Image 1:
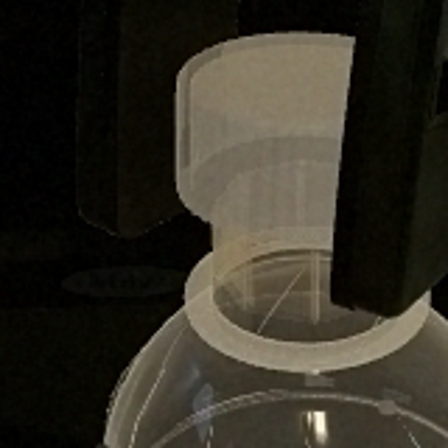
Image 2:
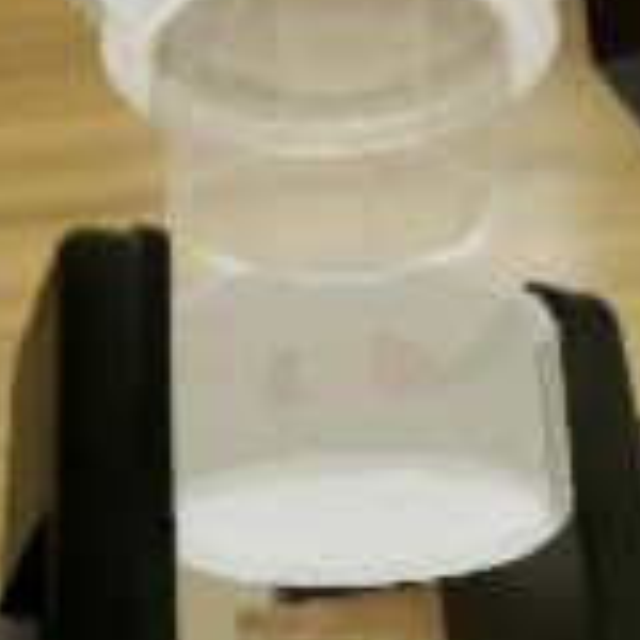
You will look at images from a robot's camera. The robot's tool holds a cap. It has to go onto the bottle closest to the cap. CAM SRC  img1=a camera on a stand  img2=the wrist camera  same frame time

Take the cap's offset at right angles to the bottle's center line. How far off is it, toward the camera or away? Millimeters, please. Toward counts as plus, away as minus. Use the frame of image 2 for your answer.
-7 mm
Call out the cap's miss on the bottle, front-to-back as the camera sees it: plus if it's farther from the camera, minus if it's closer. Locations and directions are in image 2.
+7 mm
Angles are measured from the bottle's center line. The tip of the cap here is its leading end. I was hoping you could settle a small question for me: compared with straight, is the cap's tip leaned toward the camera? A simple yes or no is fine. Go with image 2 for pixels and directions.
No
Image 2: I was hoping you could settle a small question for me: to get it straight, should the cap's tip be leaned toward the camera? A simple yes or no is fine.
Yes
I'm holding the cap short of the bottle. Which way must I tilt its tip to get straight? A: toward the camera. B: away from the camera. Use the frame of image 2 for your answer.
A
